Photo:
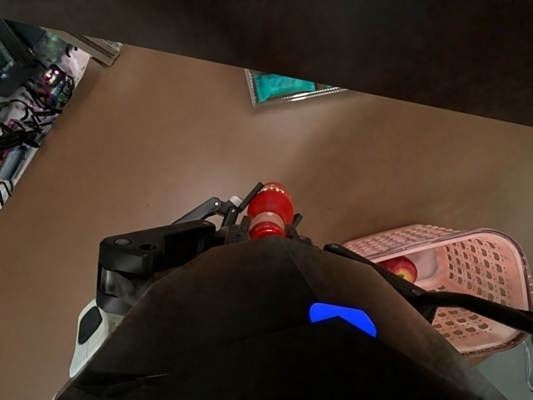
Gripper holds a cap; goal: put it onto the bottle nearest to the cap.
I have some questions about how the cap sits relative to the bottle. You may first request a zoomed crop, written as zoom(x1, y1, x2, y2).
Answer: zoom(220, 180, 320, 280)
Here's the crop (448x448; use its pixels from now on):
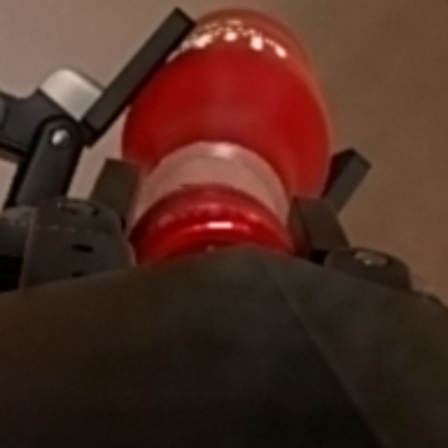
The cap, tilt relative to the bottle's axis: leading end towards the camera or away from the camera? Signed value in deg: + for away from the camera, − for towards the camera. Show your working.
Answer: Leading end at (208, 265)
10 mm back along its center line: (209, 285)
If it were straight, that would be at (204, 287)
The difference has a component of 2.9 px towards the camera
At about 6.13 px/mm, that's 2.9 / 6.13 = 0.5 mm
Its rear end leans asin(0.5 / 10) = 3° that way, so its leading end points away from the camera
Final answer: 3
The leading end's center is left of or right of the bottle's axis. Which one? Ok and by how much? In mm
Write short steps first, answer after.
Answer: Leading end at (208, 265), bottle at (207, 246)
Gap along the axis ≈ 8.8 mm
Pushed straight on, it lands at (212, 248)
Its miss has a component of 5.0 px right
Scale that way ≈ 5.78 px/mm
Offset = 5.0 / 5.78 = 0.9 mm
Final answer: right, 0.9 mm
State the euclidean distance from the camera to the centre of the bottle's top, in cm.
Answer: 17.8 cm
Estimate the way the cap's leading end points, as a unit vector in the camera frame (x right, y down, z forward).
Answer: [-0.02, -0.14, 0.99]
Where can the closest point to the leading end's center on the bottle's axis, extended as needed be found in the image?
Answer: (203, 263)
